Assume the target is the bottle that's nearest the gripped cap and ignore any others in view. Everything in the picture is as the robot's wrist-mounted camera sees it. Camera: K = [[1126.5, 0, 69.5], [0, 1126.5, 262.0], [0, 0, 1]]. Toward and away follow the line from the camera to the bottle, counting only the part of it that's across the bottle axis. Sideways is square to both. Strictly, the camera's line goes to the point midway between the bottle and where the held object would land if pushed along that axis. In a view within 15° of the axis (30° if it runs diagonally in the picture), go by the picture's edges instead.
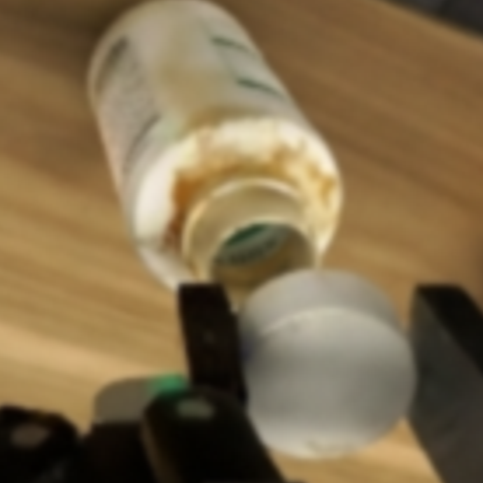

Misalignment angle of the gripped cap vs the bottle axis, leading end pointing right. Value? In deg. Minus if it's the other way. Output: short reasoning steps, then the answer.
Leading end at [311, 344]
10 mm back along its center line: [324, 383]
If it were straight, that would be at [330, 385]
The difference has a component of 5.4 px left
At about 7.06 px/mm, that's 5.4 / 7.06 = 0.8 mm
Its tail end leans asin(0.8 / 10) = 5° that way, so its leading end points right
Final answer: 5

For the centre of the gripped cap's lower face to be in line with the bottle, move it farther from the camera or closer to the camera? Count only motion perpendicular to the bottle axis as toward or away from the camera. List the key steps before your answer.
Leading end at [311, 344], bottle at [263, 268]
Gap along the axis ≈ 33.2 mm
Pushed straight on, it lands at [259, 235]
Its miss has a component of 32.1 px closer to the camera
Scale that way ≈ 4.65 px/mm
Offset = 32.1 / 4.65 = 6.9 mm
Final answer: Farther

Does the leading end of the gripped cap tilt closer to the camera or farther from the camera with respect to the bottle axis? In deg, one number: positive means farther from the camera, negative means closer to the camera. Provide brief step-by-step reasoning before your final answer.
If it were straight, the gripped cap would be seen about 40° from end-on
It's seen about 35° from end-on
Its tail end leans 40 - 35 = 5° closer to the camera, so its leading end points farther from the camera
Final answer: 5

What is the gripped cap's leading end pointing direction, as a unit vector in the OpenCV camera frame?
[0.01, -0.49, 0.87]

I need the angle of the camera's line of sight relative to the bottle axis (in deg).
35°
